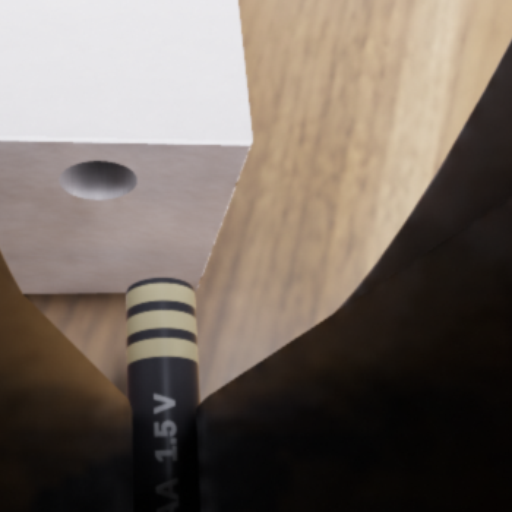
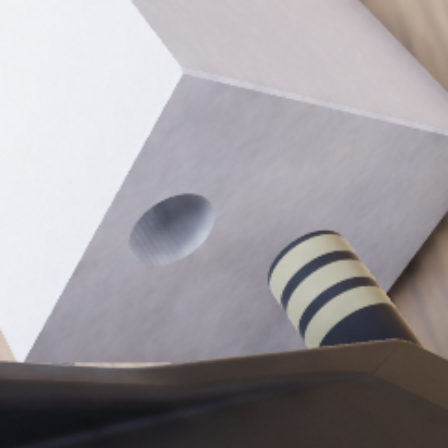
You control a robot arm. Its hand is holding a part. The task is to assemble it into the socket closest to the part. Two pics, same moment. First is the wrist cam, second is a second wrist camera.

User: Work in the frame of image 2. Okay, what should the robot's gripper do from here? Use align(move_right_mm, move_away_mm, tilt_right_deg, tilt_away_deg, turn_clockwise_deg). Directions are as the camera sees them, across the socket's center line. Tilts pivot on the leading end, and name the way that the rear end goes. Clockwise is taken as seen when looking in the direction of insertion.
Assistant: align(-10.6, 0.4, 2, 0, 0)
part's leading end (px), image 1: [160, 283]
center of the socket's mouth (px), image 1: [98, 181]
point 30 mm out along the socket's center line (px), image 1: [101, 380]
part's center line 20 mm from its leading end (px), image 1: [164, 417]
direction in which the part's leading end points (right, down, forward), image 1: [-0.05, -0.92, 0.39]
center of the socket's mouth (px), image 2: [172, 230]
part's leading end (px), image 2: [301, 255]
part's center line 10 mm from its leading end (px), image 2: [345, 318]
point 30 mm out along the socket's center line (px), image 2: [295, 416]
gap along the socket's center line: 14.0 mm
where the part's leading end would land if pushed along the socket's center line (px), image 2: [244, 177]
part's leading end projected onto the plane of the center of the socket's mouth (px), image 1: [156, 200]

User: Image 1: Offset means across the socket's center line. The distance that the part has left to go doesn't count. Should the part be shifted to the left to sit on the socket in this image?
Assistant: Yes

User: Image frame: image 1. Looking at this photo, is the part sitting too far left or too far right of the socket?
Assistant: It's sitting too far right.

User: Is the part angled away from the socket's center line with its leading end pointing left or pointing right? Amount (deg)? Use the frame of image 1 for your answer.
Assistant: 1° right
